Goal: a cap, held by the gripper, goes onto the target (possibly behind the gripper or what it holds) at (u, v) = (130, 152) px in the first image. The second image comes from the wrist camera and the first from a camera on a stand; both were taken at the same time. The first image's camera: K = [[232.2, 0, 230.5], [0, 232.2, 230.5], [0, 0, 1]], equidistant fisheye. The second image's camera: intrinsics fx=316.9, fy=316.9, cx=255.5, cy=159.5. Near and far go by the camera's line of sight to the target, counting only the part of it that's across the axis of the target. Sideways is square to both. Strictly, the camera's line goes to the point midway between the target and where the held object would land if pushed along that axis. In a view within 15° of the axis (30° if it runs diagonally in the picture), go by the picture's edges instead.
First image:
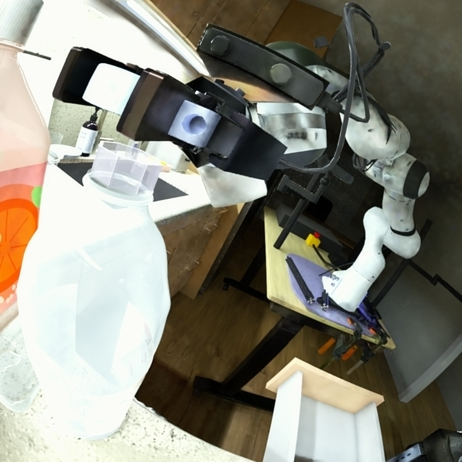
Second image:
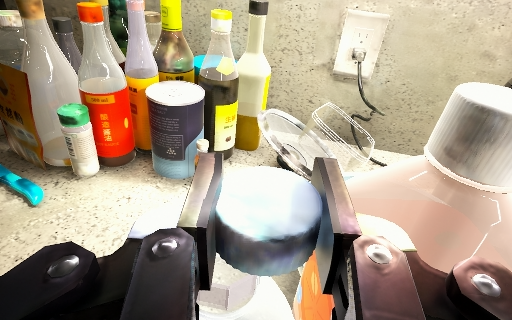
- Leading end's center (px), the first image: [119, 111]
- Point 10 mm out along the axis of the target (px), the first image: [140, 127]
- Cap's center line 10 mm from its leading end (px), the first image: [131, 88]
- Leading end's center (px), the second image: [263, 232]
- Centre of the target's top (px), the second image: [222, 253]
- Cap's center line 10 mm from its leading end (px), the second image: [265, 208]
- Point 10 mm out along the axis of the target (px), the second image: [224, 233]
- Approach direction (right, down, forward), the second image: [-0.10, 0.82, 0.56]
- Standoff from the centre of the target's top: 12.8 mm
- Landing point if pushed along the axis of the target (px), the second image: [259, 258]
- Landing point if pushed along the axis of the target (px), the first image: [108, 141]

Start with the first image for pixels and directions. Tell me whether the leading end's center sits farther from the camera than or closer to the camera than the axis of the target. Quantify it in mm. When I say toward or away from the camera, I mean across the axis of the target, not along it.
7.3 mm farther

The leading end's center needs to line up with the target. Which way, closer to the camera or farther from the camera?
Closer

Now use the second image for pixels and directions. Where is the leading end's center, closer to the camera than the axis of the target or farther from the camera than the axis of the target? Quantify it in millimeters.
0.4 mm closer

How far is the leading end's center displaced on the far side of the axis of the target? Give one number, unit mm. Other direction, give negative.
-0.4
